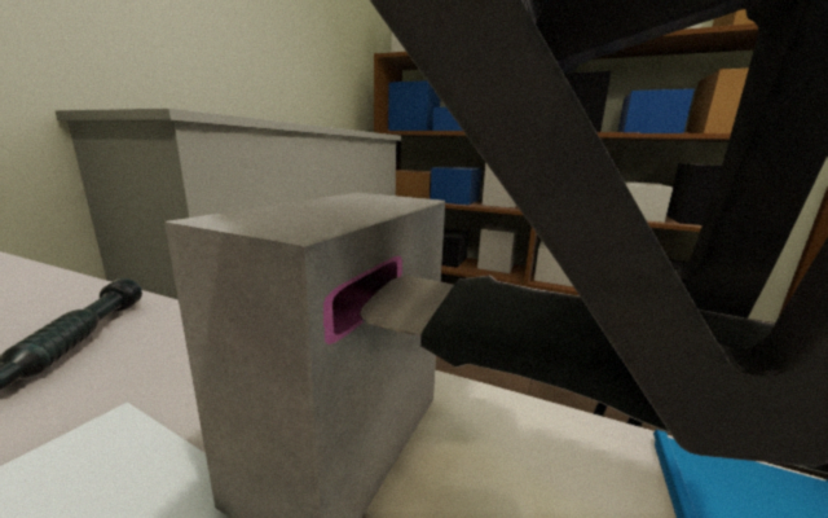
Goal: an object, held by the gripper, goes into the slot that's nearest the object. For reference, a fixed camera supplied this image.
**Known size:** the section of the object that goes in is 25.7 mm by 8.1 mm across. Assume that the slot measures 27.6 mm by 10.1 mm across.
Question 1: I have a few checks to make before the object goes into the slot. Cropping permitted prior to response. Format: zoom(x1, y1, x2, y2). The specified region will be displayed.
zoom(260, 68, 710, 518)
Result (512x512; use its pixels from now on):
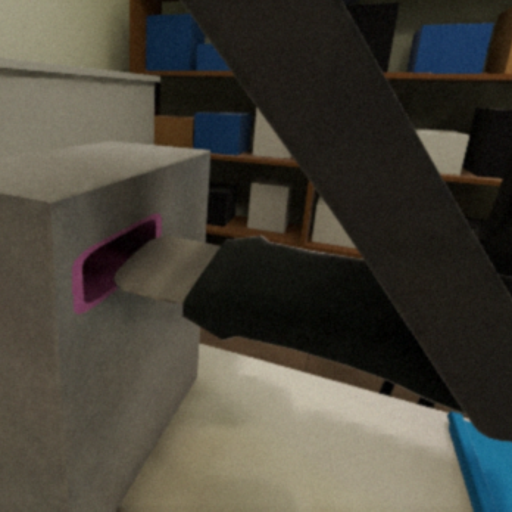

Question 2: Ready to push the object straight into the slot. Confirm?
Not yet. Roll the object 8.0° clockwise, as seen from its back end. Then guide it straight in.

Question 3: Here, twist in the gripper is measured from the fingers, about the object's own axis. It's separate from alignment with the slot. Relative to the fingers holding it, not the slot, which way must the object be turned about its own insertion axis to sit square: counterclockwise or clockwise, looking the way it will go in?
Clockwise

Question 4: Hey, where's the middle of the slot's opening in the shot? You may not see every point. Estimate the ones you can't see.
[124, 256]

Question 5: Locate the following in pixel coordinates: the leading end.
[132, 256]

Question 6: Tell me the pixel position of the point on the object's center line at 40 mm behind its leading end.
[343, 304]

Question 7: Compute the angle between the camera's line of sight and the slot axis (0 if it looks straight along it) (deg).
61.0°

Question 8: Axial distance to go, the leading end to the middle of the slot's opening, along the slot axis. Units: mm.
1.8 mm

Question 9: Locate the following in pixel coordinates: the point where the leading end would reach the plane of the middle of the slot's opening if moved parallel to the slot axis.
[124, 254]
